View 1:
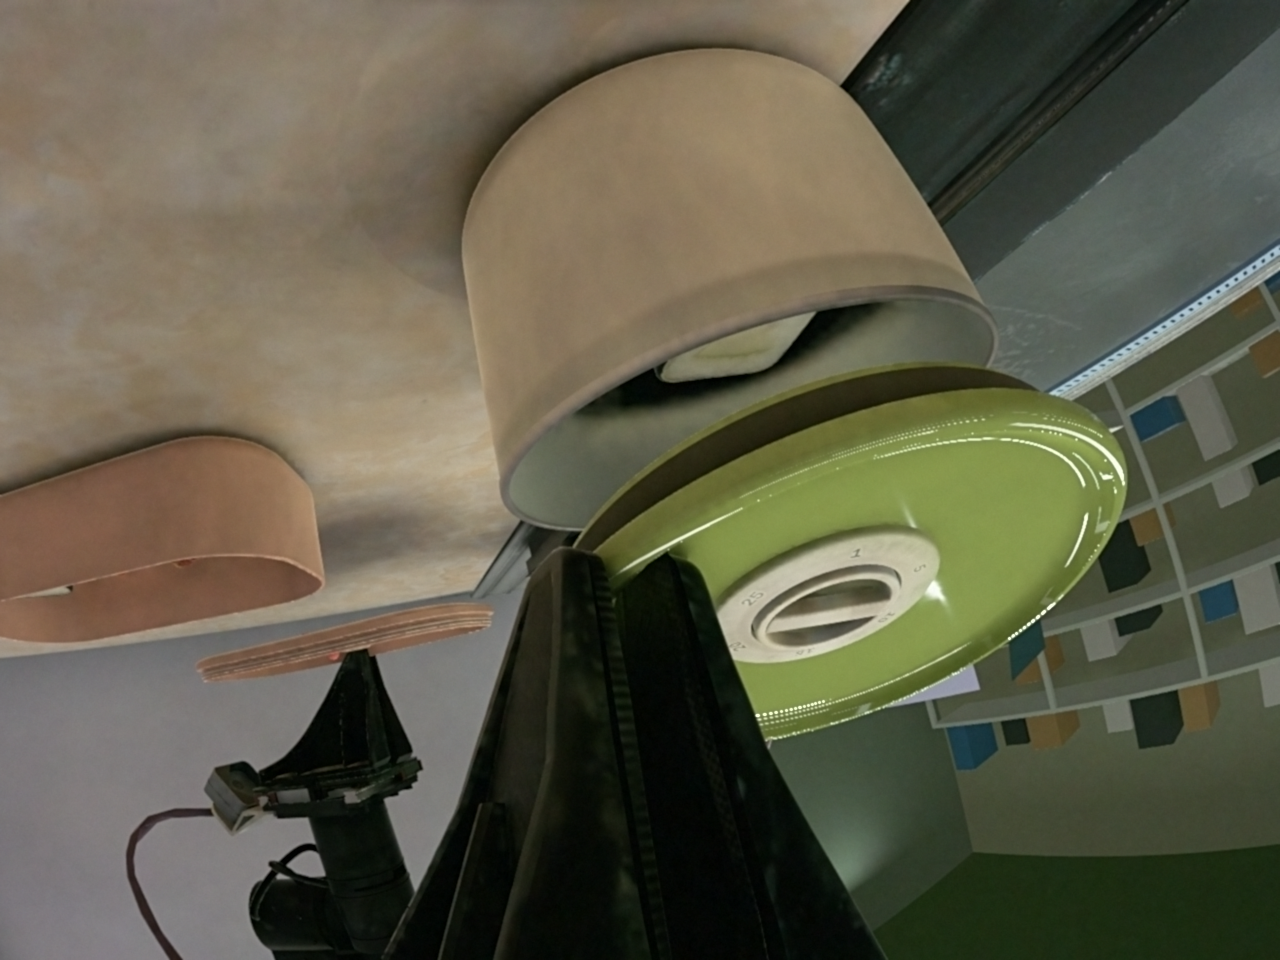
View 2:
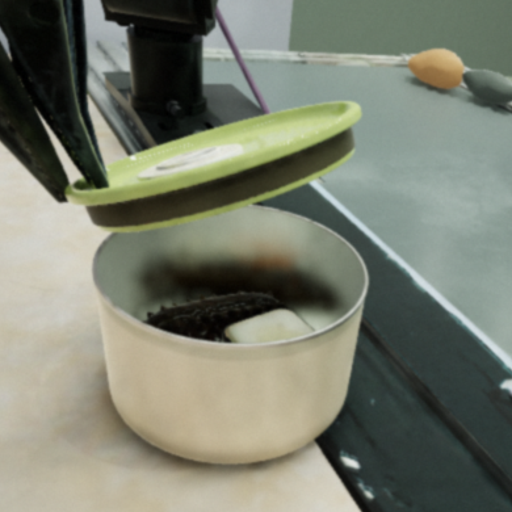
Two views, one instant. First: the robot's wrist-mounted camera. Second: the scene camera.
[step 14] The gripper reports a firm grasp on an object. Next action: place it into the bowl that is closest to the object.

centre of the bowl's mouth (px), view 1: [759, 442]
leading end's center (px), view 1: [829, 573]
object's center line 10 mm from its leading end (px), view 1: [845, 616]
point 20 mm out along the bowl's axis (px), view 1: [789, 526]
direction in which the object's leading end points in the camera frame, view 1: [-0.15, -0.75, 0.64]
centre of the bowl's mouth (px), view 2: [235, 264]
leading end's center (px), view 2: [227, 183]
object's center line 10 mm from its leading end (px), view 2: [218, 158]
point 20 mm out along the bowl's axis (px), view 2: [237, 221]
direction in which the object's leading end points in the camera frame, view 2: [0.24, 0.85, 0.46]
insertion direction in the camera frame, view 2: [-0.15, 0.78, 0.61]
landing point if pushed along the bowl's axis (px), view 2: [224, 254]
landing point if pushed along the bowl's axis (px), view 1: [777, 424]

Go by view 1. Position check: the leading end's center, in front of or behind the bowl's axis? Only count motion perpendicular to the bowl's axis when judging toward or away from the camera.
in front

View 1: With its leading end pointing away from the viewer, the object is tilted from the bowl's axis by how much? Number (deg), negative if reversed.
25
